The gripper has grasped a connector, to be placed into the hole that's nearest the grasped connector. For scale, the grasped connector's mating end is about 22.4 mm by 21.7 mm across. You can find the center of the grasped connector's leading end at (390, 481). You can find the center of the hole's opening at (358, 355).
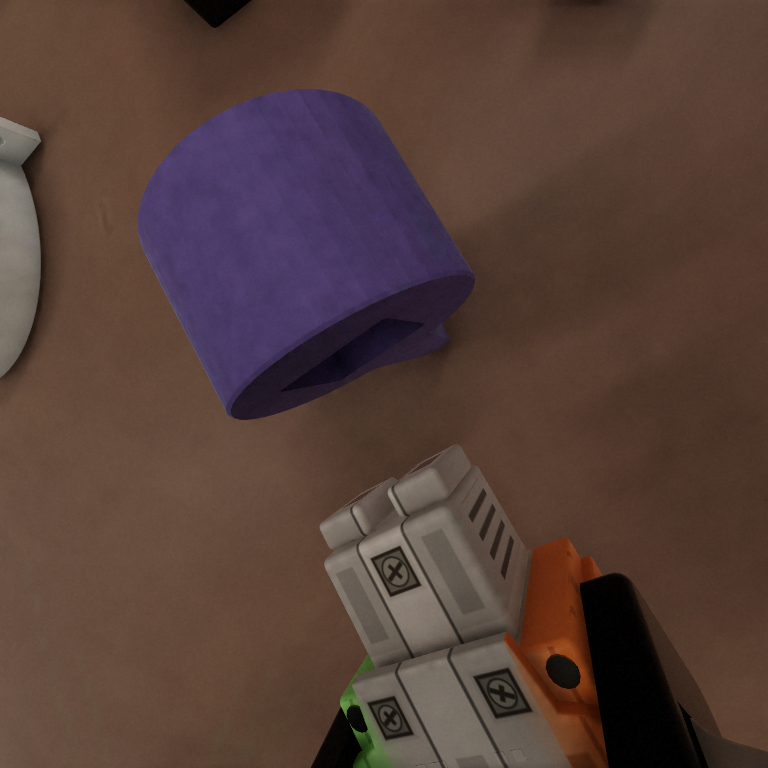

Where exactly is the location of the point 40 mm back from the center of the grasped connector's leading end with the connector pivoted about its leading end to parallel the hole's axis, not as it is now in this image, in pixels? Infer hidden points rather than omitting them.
(518, 714)
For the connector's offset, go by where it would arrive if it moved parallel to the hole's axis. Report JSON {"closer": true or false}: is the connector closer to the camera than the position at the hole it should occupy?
{"closer": true}
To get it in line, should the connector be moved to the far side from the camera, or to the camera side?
To the far side from the camera, 6 mm.
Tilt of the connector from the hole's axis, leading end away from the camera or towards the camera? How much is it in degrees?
away, 1 degree
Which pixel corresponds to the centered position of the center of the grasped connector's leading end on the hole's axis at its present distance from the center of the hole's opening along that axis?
(417, 461)
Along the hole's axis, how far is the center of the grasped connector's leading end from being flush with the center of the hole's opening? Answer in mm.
22 mm
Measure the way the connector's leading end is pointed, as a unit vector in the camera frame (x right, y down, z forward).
[-0.49, -0.86, 0.13]
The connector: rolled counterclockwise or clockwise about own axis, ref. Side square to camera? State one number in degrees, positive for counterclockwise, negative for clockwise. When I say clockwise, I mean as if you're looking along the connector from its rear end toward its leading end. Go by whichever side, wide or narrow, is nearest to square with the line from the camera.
29
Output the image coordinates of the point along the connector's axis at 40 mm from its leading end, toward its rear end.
(520, 719)
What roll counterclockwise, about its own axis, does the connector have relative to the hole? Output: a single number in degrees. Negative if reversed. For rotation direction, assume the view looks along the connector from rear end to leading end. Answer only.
1
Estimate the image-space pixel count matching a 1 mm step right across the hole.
5.3
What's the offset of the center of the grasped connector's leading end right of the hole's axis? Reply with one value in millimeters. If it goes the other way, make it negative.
-6
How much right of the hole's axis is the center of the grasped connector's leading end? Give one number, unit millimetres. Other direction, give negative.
-6
